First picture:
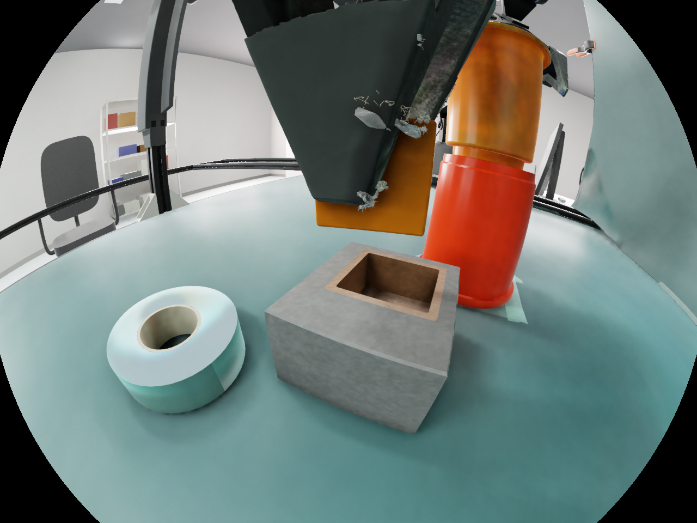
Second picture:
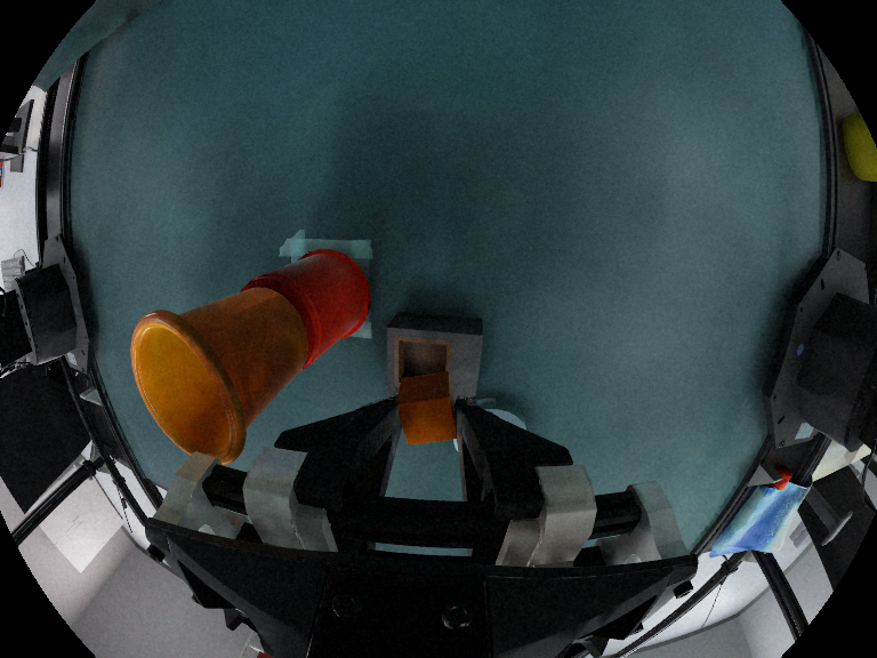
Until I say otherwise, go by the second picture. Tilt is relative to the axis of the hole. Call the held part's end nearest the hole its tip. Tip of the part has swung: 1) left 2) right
1
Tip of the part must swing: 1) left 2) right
2
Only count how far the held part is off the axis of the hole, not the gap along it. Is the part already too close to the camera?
No
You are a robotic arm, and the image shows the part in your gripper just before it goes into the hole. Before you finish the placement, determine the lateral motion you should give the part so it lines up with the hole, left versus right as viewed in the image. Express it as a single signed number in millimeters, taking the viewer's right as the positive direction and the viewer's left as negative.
-9 mm
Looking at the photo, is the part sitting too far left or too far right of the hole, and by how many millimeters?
Too far right, 9 mm
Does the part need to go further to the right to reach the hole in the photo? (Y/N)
N
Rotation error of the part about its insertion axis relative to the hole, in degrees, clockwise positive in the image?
-13
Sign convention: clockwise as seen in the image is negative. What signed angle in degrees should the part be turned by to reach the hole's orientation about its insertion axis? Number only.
-13
